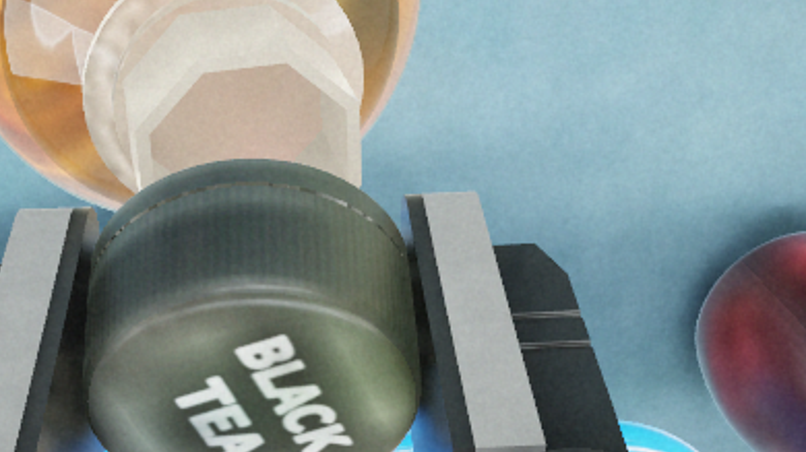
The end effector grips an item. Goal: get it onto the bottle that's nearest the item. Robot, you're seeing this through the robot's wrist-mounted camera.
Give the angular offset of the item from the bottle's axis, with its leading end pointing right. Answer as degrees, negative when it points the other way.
13
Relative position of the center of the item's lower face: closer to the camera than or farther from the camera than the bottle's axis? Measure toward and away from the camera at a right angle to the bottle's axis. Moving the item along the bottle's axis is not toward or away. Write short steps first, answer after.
Leading end at (250, 278), bottle at (251, 158)
Gap along the axis ≈ 15.0 mm
Pushed straight on, it lands at (226, 204)
Its miss has a component of 34.9 px farther from the camera
Scale that way ≈ 8.54 px/mm
Offset = 34.9 / 8.54 = 4.1 mm
Answer: Farther
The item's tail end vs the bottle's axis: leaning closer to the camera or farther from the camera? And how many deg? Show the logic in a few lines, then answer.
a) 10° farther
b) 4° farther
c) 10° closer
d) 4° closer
Leading end at (250, 278)
10 mm back along its center line: (251, 357)
If it were straight, that would be at (269, 336)
The difference has a component of 16.3 px farther from the camera
At about 9.27 px/mm, that's 16.3 / 9.27 = 1.8 mm
Its tail end leans asin(1.8 / 10) = 10° that way, so its leading end points closer to the camera
Answer: a
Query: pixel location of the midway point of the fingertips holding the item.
(252, 320)
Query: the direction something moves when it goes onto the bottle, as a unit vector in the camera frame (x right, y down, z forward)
[-0.19, -0.47, 0.86]
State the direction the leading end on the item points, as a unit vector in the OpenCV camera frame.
[-0.03, -0.67, 0.75]
